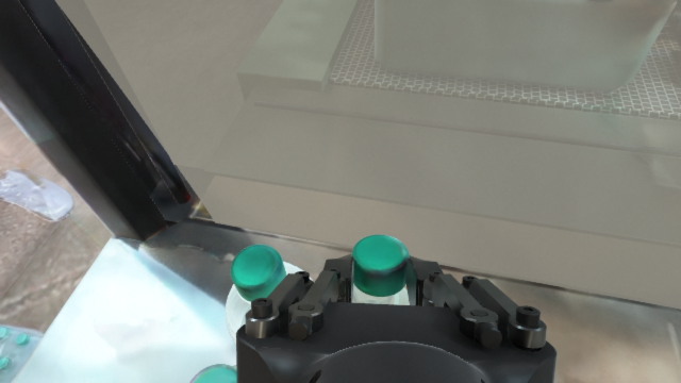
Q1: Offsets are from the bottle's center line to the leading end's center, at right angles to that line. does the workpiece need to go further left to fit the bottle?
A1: yes
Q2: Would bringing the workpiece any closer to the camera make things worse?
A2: No
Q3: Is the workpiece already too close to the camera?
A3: No
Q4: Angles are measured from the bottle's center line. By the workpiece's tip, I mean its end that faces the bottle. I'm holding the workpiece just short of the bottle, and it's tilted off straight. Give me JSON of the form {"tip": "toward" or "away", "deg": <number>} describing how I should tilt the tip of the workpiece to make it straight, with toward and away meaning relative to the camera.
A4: {"tip": "away", "deg": 15}
